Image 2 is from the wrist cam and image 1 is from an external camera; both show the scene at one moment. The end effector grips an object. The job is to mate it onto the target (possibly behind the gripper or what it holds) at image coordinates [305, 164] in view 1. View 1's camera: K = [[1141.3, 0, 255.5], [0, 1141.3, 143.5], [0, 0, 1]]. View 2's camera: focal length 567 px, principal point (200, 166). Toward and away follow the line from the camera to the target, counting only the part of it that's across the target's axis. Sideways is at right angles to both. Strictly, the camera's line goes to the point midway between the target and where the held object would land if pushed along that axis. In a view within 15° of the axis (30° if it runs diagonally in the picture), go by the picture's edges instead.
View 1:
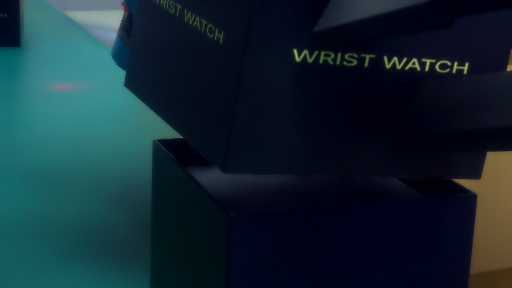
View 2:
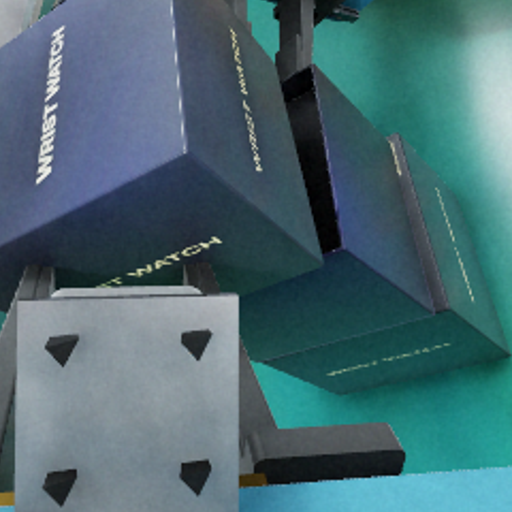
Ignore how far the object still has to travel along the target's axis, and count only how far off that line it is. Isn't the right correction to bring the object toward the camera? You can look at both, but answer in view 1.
No

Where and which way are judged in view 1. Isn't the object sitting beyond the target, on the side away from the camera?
No

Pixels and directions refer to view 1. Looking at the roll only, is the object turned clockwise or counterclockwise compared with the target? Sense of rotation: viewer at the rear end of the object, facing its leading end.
counterclockwise

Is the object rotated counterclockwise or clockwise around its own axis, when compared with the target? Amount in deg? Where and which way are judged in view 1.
4° counterclockwise

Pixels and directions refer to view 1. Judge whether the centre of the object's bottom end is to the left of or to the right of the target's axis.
left

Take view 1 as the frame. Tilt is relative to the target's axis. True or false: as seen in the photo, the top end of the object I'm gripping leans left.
False

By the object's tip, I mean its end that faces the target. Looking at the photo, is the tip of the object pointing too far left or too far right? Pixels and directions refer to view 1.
It's pointing too far left.

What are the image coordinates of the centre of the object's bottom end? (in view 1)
(293, 131)

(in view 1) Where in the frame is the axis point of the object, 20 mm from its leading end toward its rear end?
(304, 74)

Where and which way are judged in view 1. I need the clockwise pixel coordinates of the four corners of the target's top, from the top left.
(150, 138), (364, 125), (480, 194), (228, 216)

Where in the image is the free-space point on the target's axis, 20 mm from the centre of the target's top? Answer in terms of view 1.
(308, 109)

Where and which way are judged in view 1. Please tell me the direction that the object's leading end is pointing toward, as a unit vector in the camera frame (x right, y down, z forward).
[-0.17, 0.95, 0.27]

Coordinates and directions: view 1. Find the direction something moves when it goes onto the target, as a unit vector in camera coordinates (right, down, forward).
[-0.04, 0.96, 0.27]

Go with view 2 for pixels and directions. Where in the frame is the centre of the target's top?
(233, 188)

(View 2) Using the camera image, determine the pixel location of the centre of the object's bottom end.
(191, 199)

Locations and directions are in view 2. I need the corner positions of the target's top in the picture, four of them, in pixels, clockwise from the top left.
(160, 149), (314, 60), (347, 250), (150, 321)

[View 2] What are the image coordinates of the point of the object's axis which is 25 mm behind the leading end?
(151, 169)

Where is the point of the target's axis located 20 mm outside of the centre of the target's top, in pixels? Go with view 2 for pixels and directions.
(200, 166)

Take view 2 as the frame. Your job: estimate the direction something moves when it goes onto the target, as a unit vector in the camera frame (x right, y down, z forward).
[0.66, 0.46, 0.60]

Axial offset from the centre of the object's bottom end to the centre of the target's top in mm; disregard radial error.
15.3 mm

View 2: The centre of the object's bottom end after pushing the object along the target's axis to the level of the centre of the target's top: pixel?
(216, 215)

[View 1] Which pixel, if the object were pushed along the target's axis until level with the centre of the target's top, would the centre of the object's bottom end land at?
(291, 173)
